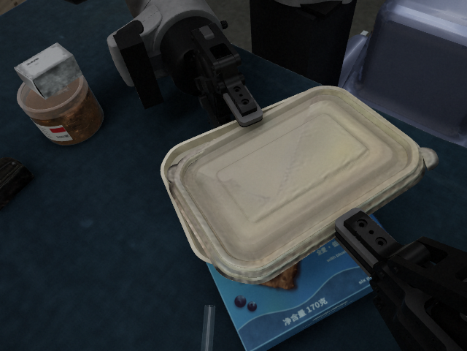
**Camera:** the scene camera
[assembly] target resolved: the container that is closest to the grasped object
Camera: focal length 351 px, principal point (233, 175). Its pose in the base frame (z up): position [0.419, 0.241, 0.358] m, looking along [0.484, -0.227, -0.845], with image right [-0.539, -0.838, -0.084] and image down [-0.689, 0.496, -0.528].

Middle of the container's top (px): (273, 166)
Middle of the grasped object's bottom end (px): (292, 169)
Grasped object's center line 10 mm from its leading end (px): (292, 162)
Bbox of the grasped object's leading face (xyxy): [157, 81, 444, 303]
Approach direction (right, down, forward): [0.08, 0.53, 0.84]
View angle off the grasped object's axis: 37°
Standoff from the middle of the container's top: 8.6 mm
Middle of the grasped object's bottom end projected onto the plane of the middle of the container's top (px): (291, 175)
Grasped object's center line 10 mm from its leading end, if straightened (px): (292, 163)
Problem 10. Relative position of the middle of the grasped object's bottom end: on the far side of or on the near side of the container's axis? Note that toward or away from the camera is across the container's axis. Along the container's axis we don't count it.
Near side
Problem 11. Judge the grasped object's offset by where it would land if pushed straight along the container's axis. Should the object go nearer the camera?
No
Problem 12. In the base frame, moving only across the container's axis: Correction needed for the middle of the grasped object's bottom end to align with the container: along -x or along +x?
+x
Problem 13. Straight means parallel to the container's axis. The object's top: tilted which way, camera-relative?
Away from the camera.
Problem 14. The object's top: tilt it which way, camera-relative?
Toward the camera.
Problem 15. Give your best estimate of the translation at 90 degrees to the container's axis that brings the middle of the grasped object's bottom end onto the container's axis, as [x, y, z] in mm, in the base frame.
[16.1, 6.2, 0.0]
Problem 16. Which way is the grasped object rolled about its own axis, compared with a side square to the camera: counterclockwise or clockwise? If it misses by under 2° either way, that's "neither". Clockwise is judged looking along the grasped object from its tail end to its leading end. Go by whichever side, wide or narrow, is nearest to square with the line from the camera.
Counterclockwise
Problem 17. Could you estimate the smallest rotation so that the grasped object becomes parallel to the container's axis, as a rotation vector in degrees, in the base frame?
[0, -6, 0]
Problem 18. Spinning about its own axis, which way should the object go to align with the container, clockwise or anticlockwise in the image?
It should go clockwise.
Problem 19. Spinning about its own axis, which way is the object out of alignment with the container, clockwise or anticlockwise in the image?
It's out anticlockwise.
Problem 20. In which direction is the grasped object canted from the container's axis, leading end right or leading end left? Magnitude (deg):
Right, 4°
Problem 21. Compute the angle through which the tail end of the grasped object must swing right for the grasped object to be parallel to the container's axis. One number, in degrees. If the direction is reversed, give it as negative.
4
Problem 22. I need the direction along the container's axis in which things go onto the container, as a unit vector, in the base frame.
[0.00, 0.00, -1.00]
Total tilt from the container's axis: 6°
